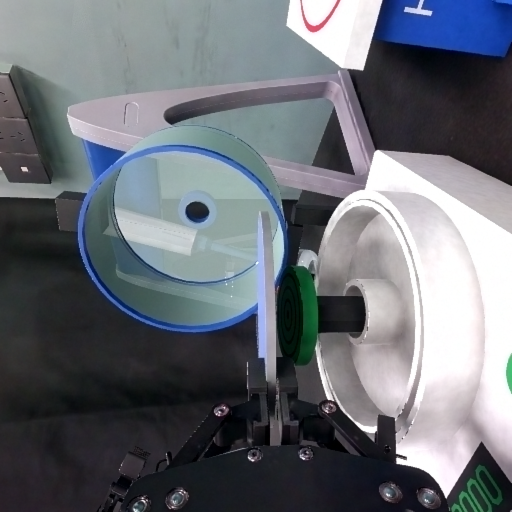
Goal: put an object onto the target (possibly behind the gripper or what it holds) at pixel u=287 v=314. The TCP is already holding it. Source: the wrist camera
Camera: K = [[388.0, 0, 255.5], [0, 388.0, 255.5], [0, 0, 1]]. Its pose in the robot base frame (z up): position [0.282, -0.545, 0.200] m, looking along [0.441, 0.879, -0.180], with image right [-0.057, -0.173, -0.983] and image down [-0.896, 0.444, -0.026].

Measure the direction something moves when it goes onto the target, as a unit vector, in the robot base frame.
[0.00, 0.00, -1.00]
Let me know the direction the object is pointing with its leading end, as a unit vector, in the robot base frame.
[-0.03, -0.16, -0.99]
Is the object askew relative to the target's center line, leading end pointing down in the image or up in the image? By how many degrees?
Up, 1°
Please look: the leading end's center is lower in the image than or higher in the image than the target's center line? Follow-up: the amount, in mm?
Higher, 0.1 mm
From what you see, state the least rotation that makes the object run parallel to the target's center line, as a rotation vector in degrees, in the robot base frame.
[9, -2, 0]
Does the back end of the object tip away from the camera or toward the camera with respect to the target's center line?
Away
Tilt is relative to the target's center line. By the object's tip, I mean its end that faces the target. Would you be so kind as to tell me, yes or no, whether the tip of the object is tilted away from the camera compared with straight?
No
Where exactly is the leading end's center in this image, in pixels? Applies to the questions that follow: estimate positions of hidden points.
(268, 314)
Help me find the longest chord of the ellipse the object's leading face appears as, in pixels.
217 px
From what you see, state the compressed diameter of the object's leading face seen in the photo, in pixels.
12 px
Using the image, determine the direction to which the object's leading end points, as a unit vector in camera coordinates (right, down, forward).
[1.00, -0.01, 0.02]
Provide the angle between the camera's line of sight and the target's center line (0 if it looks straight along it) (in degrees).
75°
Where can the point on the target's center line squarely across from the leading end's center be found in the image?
(266, 314)
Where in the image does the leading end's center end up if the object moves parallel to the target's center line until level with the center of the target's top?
(289, 314)
